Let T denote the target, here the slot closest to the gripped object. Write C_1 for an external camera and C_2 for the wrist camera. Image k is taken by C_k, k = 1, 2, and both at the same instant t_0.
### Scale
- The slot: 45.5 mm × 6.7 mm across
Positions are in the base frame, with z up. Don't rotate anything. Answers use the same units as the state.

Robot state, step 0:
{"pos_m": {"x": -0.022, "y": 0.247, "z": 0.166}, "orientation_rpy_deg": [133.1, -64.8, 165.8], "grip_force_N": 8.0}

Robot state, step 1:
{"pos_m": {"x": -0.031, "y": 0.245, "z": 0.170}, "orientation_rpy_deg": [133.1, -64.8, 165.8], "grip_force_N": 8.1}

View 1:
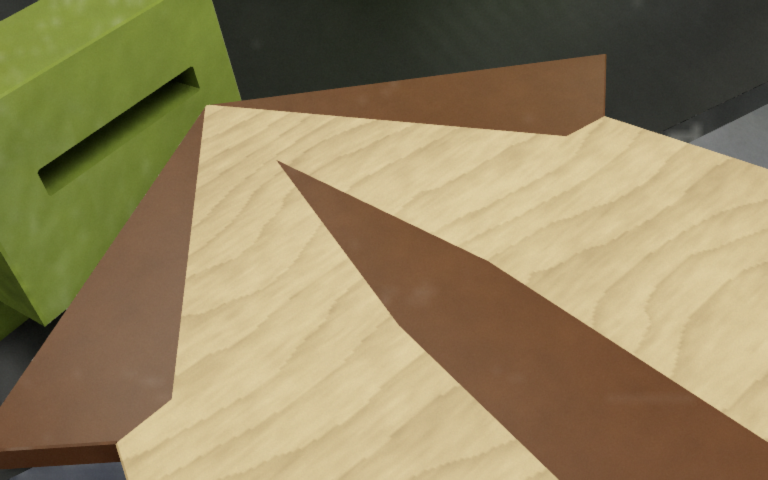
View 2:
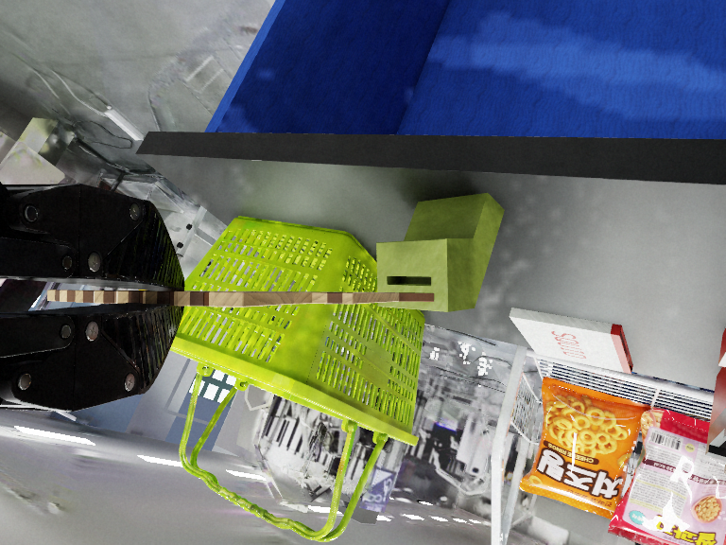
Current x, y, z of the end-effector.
{"x": -0.031, "y": 0.245, "z": 0.170}
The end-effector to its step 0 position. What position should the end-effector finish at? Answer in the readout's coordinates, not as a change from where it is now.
{"x": -0.022, "y": 0.247, "z": 0.166}
